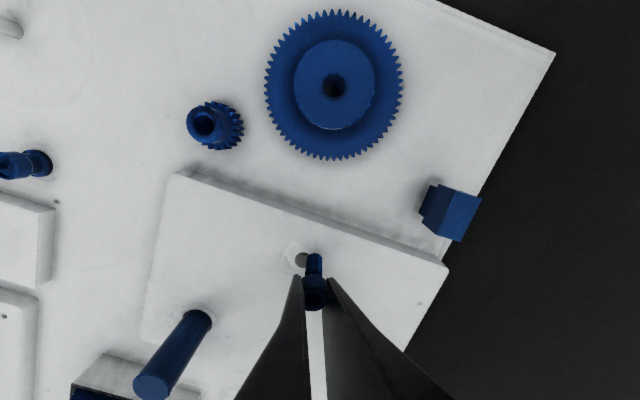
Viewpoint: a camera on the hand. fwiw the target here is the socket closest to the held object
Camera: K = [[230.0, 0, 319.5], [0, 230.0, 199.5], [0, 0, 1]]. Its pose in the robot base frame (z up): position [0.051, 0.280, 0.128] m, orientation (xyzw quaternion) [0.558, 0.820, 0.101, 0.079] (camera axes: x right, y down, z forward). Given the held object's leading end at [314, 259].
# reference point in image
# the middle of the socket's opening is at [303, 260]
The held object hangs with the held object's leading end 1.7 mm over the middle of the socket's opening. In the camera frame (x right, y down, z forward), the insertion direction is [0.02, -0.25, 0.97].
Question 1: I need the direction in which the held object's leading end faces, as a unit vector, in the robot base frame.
[-0.07, -0.03, -1.00]
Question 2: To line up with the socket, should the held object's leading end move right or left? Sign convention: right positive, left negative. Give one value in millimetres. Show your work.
Leading end at [314, 259], socket at [303, 260]
Gap along the axis ≈ 1.7 mm
Pushed straight in, it lands at [314, 257]
Its miss has a component of 10.9 px right
Scale that way ≈ 1.91 px/mm
Offset = 10.9 / 1.91 = 5.7 mm
Answer: -5.7
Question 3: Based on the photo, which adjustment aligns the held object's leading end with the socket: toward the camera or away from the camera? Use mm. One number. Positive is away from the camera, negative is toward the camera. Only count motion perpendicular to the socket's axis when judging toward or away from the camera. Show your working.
Leading end at [314, 259], socket at [303, 260]
Gap along the axis ≈ 1.7 mm
Pushed straight in, it lands at [314, 257]
Its miss has a component of 4.1 px toward the camera
Scale that way ≈ 1.72 px/mm
Offset = 4.1 / 1.72 = 2.4 mm
Answer: +2.4
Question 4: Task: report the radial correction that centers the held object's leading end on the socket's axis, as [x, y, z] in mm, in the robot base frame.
[3.7, -5.0, 0.0]
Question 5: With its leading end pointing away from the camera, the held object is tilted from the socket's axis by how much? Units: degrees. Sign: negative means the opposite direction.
-4
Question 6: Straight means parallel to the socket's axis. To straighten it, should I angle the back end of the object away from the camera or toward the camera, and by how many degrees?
Toward the camera, 4 degrees
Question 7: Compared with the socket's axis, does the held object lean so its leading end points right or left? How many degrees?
1 degree left
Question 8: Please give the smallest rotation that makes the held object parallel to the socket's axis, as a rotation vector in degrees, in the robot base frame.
[2, -4, 0]
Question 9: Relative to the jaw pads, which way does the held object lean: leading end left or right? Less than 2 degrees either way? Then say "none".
Right
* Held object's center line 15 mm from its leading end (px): [313, 278]
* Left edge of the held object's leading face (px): [306, 258]
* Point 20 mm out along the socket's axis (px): [299, 283]
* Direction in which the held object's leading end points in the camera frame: [0.01, -0.33, 0.94]
